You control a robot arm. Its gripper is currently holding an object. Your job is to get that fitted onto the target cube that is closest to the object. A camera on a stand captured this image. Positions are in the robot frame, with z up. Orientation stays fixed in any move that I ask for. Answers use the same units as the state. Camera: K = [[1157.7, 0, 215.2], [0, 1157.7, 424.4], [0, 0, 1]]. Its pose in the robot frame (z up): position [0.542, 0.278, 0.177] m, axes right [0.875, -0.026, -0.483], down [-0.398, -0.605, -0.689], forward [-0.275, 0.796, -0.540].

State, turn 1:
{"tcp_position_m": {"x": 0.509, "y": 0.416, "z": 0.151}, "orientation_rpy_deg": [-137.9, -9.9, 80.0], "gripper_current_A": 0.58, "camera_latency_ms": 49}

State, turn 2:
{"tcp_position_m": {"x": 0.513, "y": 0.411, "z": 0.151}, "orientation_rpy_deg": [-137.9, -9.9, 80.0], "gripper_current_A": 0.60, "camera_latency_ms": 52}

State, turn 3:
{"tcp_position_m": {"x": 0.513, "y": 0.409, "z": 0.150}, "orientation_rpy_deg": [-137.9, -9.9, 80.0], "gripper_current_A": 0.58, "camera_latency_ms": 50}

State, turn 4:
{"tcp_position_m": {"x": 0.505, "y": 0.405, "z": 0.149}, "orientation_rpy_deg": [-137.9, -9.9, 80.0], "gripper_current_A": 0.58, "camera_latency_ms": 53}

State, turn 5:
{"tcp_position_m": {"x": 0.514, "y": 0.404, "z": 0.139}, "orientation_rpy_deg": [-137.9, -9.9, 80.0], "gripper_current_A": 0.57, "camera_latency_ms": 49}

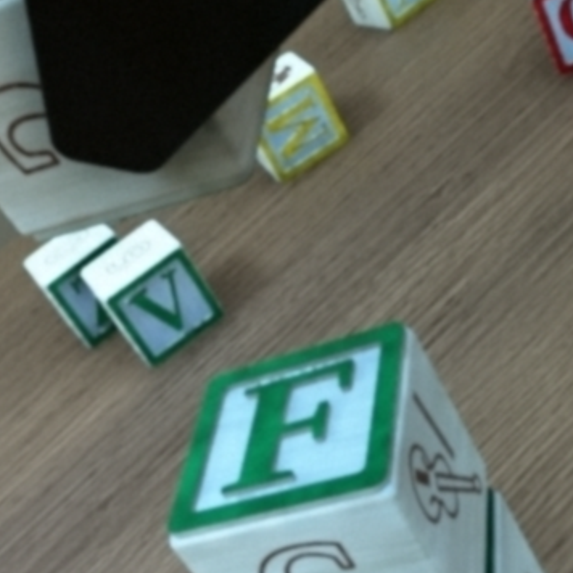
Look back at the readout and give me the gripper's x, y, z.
{"x": 0.514, "y": 0.404, "z": 0.139}
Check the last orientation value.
[-137.9, -9.9, 80.0]
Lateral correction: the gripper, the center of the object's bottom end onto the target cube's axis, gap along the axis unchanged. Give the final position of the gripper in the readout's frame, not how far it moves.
{"x": 0.512, "y": 0.387, "z": 0.139}
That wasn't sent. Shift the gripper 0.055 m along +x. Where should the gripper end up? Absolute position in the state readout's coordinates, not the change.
{"x": 0.569, "y": 0.404, "z": 0.139}
